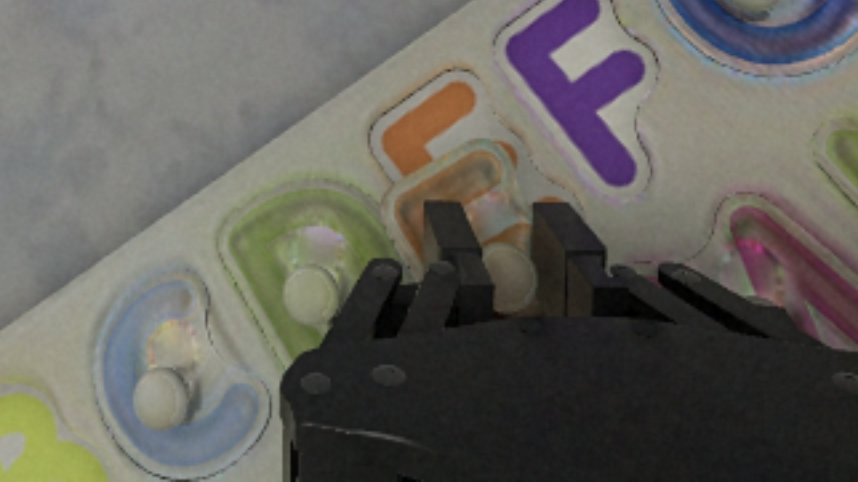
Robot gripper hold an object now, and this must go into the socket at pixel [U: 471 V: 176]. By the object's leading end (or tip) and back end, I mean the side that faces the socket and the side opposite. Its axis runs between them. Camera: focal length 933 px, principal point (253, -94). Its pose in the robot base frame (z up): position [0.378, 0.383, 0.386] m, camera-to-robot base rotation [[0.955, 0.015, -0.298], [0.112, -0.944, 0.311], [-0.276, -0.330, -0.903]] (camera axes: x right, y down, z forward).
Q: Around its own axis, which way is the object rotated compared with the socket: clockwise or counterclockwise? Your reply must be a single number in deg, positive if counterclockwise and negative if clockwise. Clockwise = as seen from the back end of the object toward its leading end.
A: -4
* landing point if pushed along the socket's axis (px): (495, 261)

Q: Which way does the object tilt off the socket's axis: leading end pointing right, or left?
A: left

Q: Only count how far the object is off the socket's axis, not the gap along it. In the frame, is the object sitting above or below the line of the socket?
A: Below
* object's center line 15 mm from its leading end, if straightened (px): (488, 264)

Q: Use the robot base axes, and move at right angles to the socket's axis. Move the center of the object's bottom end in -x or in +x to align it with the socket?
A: -x

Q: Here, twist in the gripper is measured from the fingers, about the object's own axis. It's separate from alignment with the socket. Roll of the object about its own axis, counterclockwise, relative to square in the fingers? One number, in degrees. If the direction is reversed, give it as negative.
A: +31

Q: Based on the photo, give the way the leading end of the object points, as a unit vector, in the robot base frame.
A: [-0.25, -0.11, -0.96]

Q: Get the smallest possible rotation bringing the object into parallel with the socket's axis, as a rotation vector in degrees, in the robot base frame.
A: [6, -15, 0]

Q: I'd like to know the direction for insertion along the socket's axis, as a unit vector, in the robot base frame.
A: [0.00, 0.00, -1.00]

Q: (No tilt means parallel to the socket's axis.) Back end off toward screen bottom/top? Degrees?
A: Toward screen top, 4°

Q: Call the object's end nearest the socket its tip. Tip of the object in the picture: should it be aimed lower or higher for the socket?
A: higher
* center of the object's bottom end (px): (492, 263)

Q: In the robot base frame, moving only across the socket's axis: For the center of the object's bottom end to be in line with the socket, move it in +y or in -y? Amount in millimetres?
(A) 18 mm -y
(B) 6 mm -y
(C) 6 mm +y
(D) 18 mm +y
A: D
